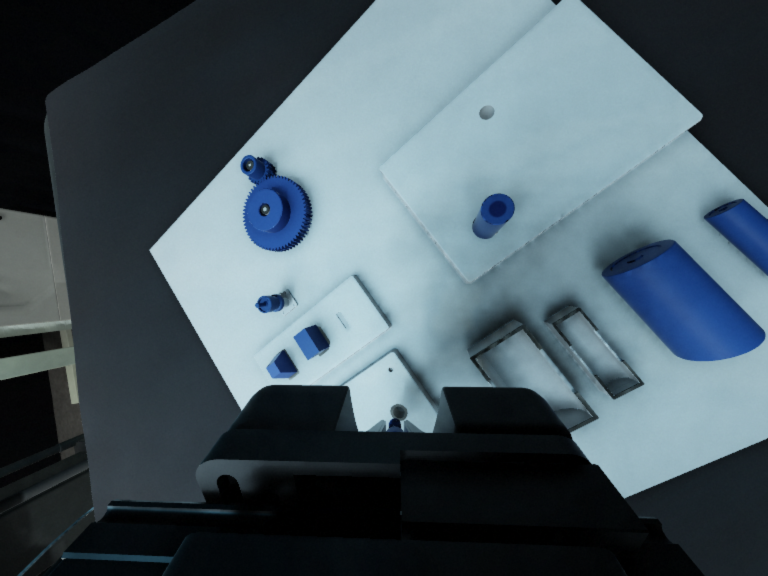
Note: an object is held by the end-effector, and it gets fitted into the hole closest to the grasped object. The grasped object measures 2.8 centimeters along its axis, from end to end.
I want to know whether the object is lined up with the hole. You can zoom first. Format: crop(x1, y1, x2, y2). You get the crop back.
crop(340, 380, 440, 480)
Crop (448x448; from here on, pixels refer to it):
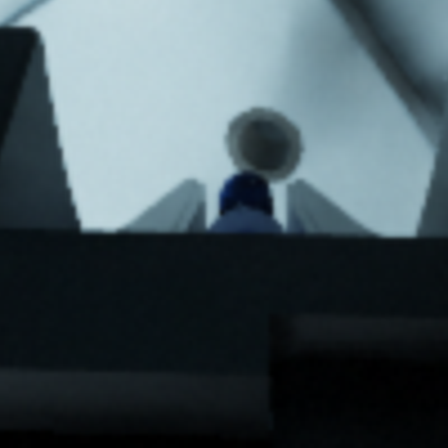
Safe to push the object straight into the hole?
Not yet. Tilt the object's tail end 6.9 deg to the left and 14.3 deg further from the camera, pivoting on its leading end. Then slide it straight in.
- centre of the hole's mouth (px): (264, 145)
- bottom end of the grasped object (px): (245, 199)
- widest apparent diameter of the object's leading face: 59 px
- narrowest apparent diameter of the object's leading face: 54 px
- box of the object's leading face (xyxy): [218, 169, 273, 228]
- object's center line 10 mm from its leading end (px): (245, 226)
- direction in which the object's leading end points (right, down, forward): [0.05, 0.17, 0.98]
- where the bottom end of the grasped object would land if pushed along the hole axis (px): (264, 147)
